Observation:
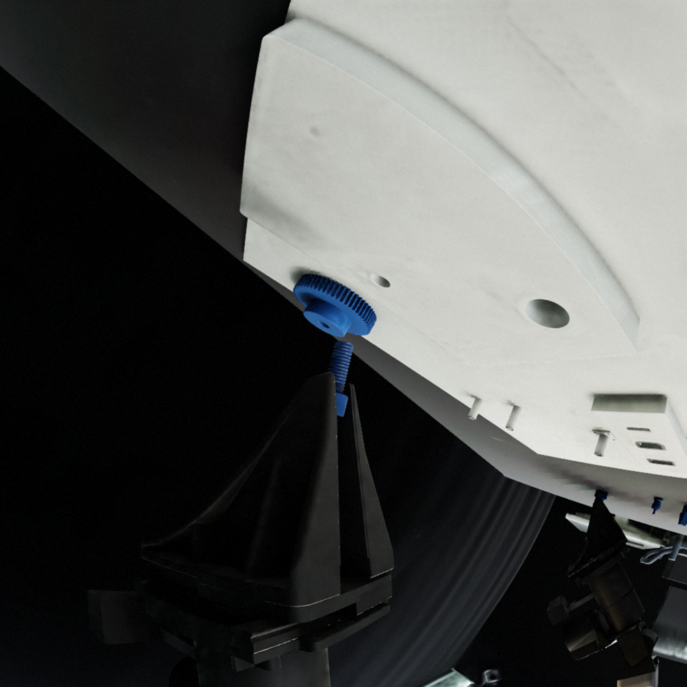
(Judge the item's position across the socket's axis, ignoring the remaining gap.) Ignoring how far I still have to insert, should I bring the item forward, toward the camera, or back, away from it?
I should bring it back.
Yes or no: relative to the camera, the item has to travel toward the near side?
No
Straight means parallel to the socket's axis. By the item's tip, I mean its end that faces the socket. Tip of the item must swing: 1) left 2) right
2
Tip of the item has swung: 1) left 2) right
1
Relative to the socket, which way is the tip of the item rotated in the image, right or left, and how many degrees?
Left, 15 degrees
